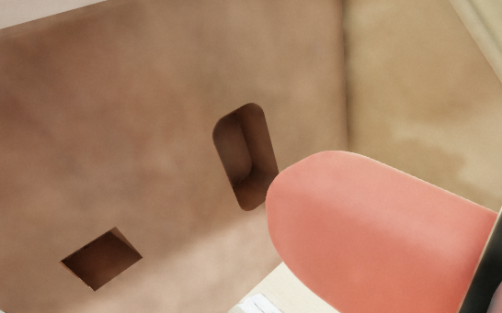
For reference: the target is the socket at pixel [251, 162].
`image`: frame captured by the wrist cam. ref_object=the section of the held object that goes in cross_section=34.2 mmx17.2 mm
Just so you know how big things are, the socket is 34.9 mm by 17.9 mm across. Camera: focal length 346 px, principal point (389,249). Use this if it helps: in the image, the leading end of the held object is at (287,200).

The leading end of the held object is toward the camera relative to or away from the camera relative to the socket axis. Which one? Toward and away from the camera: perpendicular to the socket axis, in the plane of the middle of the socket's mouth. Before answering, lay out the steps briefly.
Leading end at (287,200), socket at (251,162)
Gap along the axis ≈ 30.0 mm
Pushed straight in, it lands at (202,149)
Its miss has a component of 48.4 px toward the camera
Scale that way ≈ 2.83 px/mm
Offset = 48.4 / 2.83 = 17.1 mm
=> Toward

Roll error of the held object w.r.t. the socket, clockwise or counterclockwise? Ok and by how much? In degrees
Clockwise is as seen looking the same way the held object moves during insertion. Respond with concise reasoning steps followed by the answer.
Across its leading end, its midline runs from (263,214) to (308,187)
Matched to the socket, that would run from (264,218) to (308,182)
So it's rolled about 11° clockwise
=> 11 degrees clockwise

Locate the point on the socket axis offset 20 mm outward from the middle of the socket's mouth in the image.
(300,190)

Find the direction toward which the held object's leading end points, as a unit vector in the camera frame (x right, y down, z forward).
[-0.83, -0.48, 0.28]

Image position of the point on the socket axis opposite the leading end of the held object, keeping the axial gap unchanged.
(326,205)

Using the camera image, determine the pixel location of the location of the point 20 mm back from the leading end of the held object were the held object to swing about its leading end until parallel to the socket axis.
(355,240)

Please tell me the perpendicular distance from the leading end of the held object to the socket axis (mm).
17.6
